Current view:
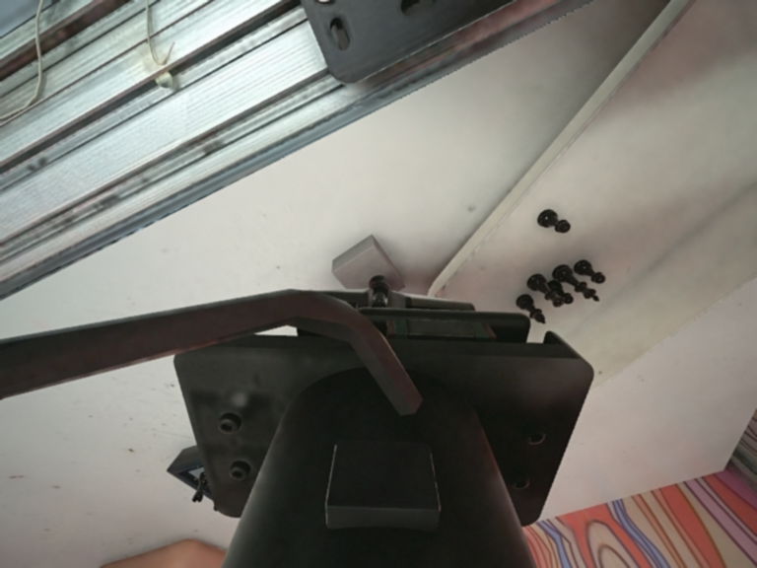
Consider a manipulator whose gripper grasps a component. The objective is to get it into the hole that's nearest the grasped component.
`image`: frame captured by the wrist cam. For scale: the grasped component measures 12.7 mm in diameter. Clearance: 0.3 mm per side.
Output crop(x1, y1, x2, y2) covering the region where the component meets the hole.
crop(330, 230, 430, 330)
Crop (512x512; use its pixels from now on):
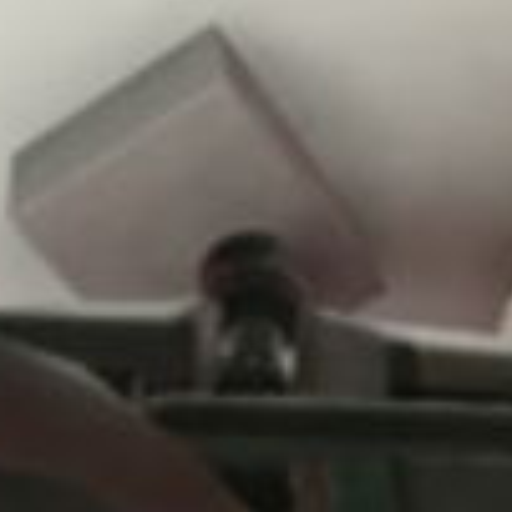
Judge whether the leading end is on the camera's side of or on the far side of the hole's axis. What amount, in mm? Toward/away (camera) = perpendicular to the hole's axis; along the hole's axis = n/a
camera's side, 2 mm
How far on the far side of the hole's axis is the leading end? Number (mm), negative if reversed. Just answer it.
-2
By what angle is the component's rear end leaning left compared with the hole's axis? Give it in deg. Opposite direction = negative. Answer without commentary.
+8
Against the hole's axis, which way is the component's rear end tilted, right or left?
left
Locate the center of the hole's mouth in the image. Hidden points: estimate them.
(249, 275)
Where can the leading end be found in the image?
(257, 302)
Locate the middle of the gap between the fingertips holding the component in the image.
(252, 355)
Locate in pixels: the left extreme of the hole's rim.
(199, 284)
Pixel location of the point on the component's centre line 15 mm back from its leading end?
(252, 369)
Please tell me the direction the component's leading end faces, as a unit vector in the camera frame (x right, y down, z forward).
[0.04, -0.51, 0.86]
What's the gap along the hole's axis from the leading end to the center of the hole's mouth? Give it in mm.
10 mm
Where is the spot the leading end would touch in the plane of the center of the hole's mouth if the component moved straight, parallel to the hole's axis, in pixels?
(249, 262)
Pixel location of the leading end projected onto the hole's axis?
(256, 315)
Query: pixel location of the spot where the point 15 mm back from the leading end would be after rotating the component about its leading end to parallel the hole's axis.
(270, 370)
